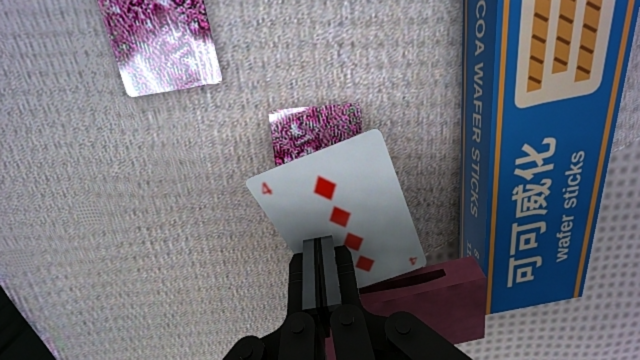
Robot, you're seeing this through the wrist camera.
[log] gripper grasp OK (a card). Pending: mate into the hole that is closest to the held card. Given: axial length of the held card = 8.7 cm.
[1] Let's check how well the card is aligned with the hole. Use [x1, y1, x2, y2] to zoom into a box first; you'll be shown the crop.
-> [300, 100, 540, 340]
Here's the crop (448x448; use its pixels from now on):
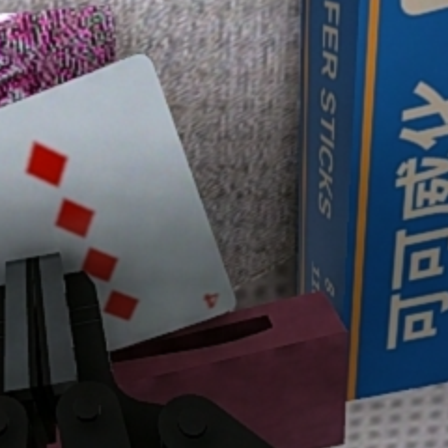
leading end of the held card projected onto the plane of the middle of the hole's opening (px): (144, 351)
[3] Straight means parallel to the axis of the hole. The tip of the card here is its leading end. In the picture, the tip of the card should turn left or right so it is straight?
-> left
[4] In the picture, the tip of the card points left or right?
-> right
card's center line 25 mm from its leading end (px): (112, 286)
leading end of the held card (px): (141, 340)
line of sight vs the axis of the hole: 35 deg
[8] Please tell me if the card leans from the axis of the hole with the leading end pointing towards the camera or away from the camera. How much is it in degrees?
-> 0 deg
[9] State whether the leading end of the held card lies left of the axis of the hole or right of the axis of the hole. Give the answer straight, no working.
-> left
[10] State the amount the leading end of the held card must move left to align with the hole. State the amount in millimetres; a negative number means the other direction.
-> -5.8
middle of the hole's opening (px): (164, 348)
